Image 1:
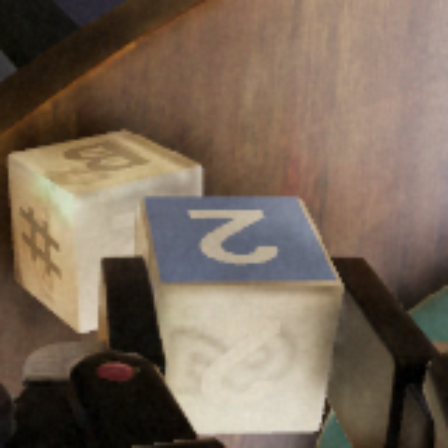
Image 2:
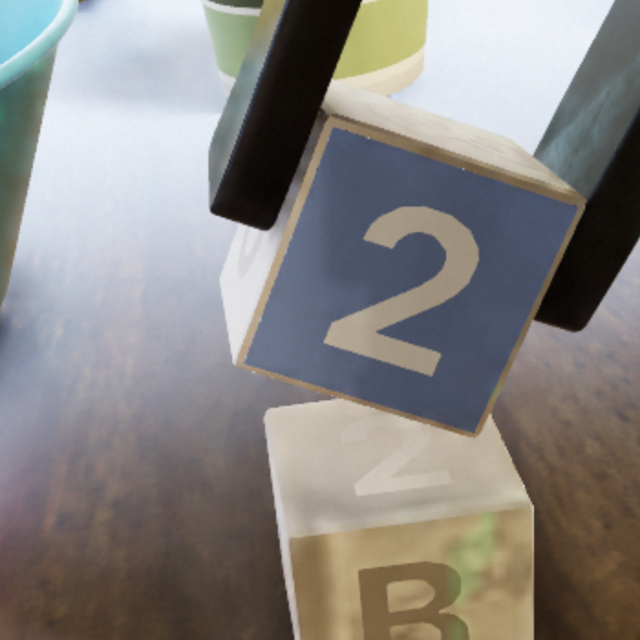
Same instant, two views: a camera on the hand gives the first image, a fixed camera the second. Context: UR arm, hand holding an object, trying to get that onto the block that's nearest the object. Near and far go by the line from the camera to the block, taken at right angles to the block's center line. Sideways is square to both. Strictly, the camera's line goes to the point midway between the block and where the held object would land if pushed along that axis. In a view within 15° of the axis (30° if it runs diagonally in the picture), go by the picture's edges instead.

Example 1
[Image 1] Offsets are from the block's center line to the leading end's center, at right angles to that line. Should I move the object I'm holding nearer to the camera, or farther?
I should move it nearer.

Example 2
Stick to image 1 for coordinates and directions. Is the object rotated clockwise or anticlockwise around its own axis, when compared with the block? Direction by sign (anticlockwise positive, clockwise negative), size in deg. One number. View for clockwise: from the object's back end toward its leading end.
-1

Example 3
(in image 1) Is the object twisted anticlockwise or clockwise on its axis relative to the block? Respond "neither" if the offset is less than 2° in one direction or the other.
neither

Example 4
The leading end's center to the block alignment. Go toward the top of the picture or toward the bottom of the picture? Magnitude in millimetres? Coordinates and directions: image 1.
4.4 mm down

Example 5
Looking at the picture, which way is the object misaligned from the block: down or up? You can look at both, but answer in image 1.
Up

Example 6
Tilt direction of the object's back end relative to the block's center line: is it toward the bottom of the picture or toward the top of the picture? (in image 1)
down

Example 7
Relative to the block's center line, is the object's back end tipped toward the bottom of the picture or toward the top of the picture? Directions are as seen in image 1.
down

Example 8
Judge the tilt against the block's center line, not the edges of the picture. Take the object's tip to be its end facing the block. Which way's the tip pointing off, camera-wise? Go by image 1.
Away from the camera.

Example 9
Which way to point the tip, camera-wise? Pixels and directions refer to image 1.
Toward the camera.

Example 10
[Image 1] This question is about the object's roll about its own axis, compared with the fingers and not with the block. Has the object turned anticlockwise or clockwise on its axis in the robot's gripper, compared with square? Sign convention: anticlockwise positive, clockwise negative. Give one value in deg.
0
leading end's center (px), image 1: (212, 265)
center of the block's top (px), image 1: (142, 249)
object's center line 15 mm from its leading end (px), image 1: (226, 311)
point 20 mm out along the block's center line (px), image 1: (202, 287)
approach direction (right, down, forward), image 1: [-0.49, -0.29, 0.82]
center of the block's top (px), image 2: (388, 451)
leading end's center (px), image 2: (337, 357)
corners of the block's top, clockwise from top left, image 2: (262, 405), (476, 376), (537, 505), (285, 538)
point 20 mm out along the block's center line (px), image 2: (378, 314)
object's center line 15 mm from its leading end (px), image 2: (384, 244)
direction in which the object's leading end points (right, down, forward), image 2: [-0.31, 0.88, 0.35]
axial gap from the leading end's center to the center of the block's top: 15.6 mm
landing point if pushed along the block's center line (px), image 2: (347, 462)
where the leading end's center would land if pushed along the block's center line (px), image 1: (165, 237)
